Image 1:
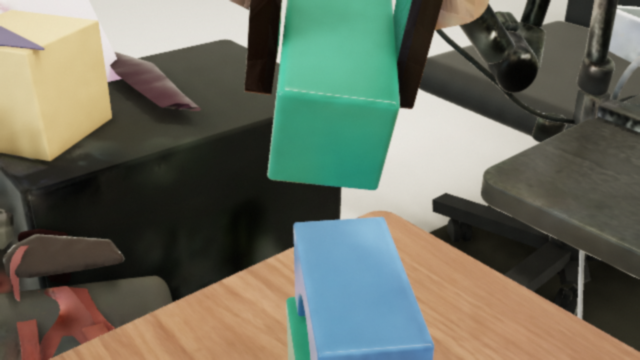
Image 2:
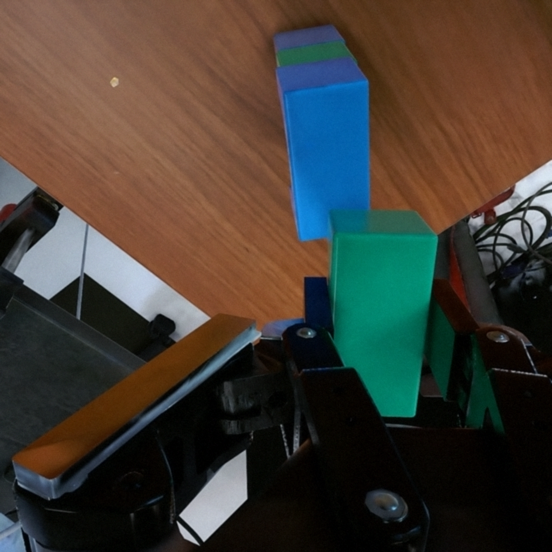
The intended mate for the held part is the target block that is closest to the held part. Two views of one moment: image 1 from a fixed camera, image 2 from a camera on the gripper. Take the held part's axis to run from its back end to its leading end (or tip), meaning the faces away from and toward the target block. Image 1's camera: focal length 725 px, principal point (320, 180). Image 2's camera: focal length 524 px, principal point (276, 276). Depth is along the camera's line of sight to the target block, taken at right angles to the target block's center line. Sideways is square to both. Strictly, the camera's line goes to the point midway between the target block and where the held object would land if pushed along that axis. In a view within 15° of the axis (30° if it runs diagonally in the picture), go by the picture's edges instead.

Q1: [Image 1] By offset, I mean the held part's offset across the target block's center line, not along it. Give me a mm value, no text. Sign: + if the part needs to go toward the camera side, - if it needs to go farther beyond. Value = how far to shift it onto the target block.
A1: 29.3
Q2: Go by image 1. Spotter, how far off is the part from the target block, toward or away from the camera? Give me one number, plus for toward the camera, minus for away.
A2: -29.3 mm
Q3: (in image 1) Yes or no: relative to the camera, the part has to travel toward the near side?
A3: Yes
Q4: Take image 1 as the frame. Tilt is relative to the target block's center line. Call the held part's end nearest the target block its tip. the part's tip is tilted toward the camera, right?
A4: no
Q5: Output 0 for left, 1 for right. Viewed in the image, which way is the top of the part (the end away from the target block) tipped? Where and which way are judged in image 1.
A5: 1
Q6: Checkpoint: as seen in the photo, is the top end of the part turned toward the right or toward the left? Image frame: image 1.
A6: right
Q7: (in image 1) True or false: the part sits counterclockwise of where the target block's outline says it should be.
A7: False.
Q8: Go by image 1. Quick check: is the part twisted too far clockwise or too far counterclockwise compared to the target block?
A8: clockwise
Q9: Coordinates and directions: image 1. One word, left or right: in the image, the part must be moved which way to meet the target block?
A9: right
